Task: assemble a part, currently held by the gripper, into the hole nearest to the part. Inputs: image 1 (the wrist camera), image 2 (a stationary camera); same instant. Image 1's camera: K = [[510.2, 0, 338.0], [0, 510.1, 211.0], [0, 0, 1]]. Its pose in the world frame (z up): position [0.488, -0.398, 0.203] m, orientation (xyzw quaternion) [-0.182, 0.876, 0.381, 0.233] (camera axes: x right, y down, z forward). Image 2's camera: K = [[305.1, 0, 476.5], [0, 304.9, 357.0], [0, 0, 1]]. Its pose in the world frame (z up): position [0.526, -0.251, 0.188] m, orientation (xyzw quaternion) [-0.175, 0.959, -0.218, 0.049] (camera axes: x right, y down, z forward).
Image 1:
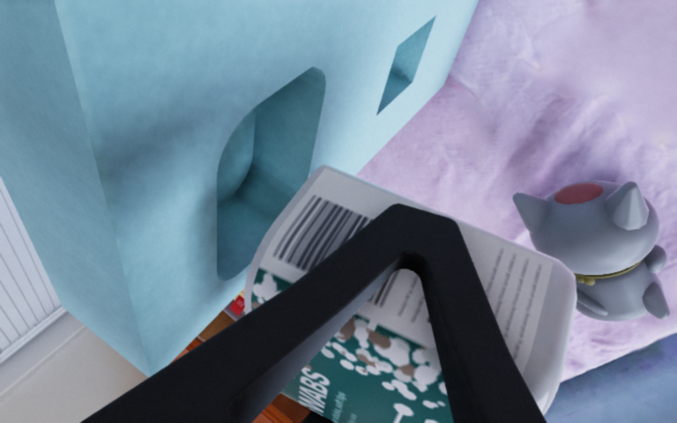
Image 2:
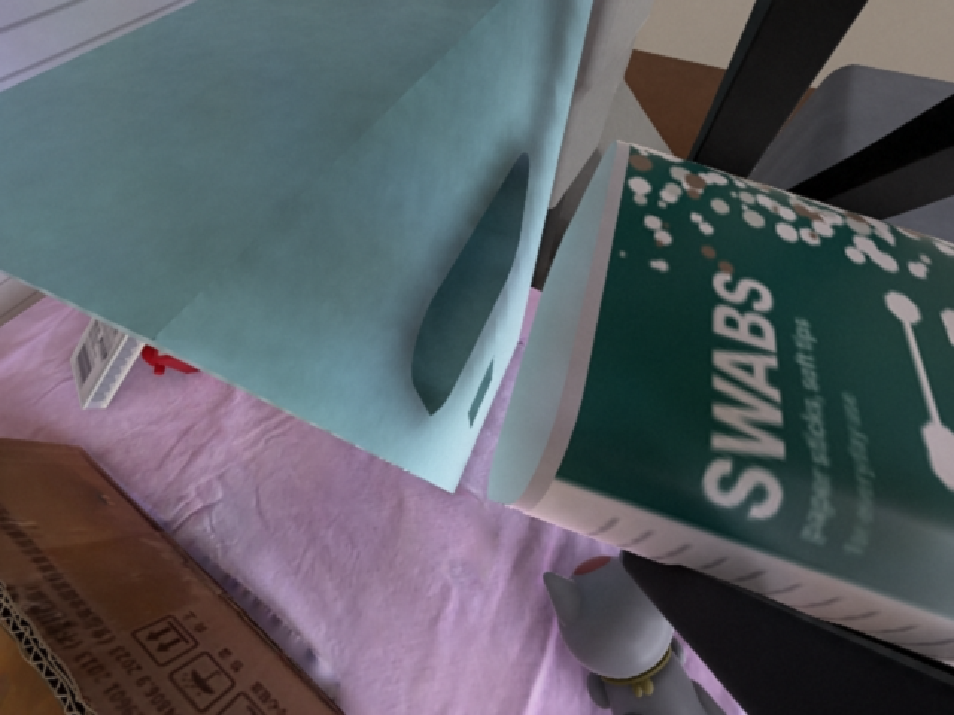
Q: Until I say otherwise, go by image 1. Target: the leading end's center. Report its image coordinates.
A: (289, 277)
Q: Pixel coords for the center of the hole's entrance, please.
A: (270, 184)
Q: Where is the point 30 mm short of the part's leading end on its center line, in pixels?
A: (394, 327)
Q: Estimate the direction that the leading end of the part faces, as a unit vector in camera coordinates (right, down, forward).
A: [-0.89, -0.39, 0.23]
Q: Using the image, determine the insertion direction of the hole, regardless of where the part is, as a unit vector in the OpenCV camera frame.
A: [-0.82, -0.52, 0.24]
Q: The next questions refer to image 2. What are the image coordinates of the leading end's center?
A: (545, 323)
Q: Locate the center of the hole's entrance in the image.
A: (481, 288)
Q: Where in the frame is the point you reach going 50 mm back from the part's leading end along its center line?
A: (811, 413)
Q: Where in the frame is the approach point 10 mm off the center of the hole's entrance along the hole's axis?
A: (519, 300)
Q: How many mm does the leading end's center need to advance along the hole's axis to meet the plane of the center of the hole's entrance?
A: 18.2 mm
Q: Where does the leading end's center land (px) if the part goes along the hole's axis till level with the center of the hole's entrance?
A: (456, 293)
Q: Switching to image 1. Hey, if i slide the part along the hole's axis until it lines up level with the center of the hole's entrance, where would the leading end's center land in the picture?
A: (236, 241)
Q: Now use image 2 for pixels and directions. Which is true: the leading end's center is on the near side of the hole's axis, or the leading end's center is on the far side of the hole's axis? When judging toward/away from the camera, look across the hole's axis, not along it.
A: Near side
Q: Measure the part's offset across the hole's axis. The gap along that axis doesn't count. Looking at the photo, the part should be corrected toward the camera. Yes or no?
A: No
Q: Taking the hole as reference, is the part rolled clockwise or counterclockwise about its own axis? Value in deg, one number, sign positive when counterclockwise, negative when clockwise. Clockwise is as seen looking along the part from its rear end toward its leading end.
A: 1
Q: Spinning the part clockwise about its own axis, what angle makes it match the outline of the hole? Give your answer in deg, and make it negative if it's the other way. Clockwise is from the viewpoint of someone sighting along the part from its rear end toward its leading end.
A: 1
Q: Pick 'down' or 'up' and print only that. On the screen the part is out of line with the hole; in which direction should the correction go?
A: up
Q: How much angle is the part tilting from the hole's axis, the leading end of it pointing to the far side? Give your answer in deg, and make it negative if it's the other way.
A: -9
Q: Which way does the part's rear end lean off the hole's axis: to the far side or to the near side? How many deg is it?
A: Far side, 9°
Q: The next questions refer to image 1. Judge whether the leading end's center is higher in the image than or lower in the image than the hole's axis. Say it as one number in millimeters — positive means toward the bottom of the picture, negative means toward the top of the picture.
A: 17.7
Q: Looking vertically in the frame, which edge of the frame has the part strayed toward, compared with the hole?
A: The bottom edge
